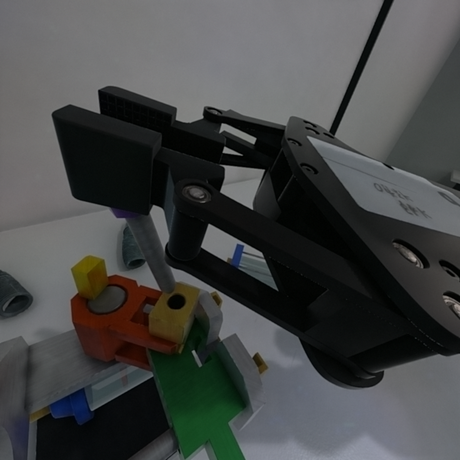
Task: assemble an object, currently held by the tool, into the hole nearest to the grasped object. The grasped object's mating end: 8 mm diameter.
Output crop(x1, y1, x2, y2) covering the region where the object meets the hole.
crop(110, 220, 210, 320)
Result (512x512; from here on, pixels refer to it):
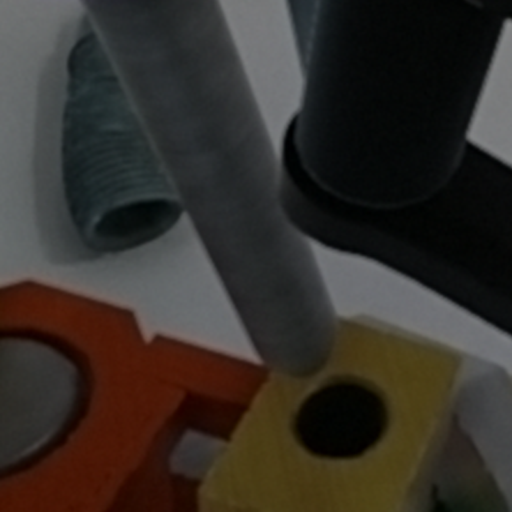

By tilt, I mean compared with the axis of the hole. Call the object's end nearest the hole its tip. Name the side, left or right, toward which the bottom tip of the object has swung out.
right

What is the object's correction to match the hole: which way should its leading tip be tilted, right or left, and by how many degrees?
Left, 13 degrees

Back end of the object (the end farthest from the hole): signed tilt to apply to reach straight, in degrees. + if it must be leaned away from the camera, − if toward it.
7°

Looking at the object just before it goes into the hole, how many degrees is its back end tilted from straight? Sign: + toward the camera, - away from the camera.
+7°

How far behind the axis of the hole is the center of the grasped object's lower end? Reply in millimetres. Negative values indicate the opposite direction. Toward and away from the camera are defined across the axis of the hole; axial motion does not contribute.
+1.7

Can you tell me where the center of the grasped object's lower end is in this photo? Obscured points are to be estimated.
(305, 355)

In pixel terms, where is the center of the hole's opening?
(343, 417)

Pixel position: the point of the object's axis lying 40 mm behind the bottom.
(179, 64)

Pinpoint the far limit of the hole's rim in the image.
(344, 380)

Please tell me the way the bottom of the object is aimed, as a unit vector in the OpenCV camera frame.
[0.02, 0.72, 0.69]

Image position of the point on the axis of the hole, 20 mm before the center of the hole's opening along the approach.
(352, 280)

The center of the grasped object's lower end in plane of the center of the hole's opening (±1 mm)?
no

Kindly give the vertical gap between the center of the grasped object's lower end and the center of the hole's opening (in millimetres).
7.6 mm

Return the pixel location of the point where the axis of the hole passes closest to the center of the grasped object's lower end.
(346, 368)

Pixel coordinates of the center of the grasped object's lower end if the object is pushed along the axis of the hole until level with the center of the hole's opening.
(304, 404)
